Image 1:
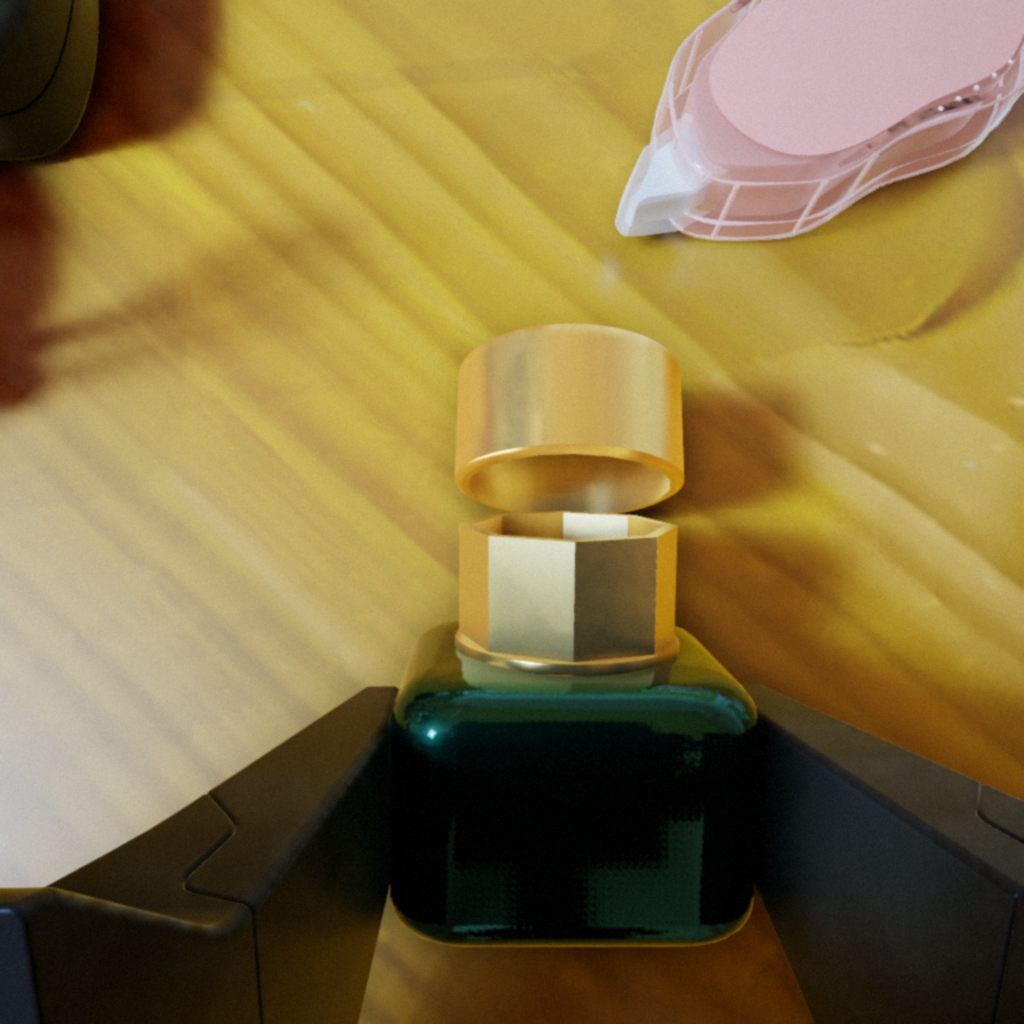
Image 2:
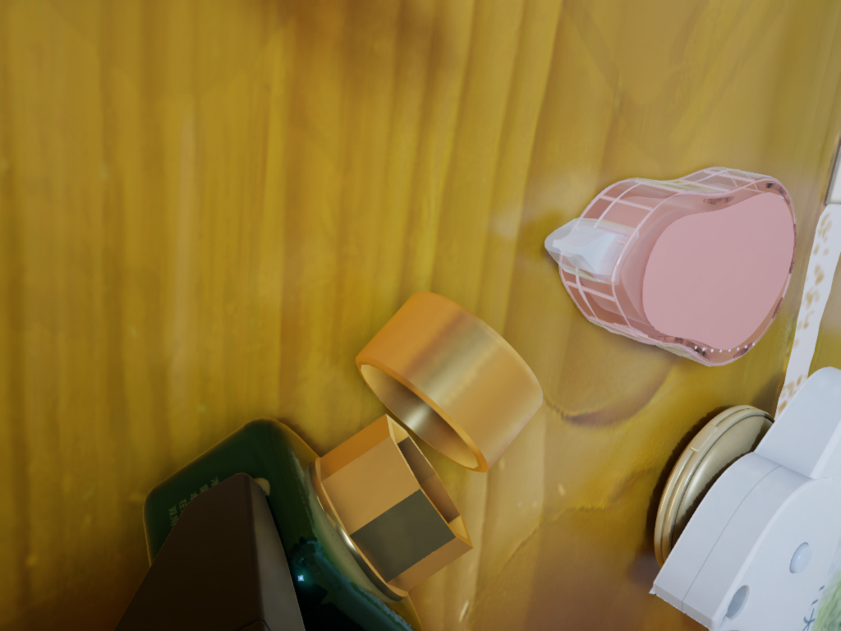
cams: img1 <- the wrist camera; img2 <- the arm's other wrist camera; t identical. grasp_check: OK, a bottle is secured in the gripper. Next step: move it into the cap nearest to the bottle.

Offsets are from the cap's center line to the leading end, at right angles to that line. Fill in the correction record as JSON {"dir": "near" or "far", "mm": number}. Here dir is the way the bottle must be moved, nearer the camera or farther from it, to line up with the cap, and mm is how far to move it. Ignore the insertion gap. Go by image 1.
{"dir": "far", "mm": 12.6}
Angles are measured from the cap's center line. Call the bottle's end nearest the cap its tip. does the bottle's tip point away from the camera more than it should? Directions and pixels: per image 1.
no
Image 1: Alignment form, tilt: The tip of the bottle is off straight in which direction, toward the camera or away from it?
The tip is off straight by 22° toward the camera.
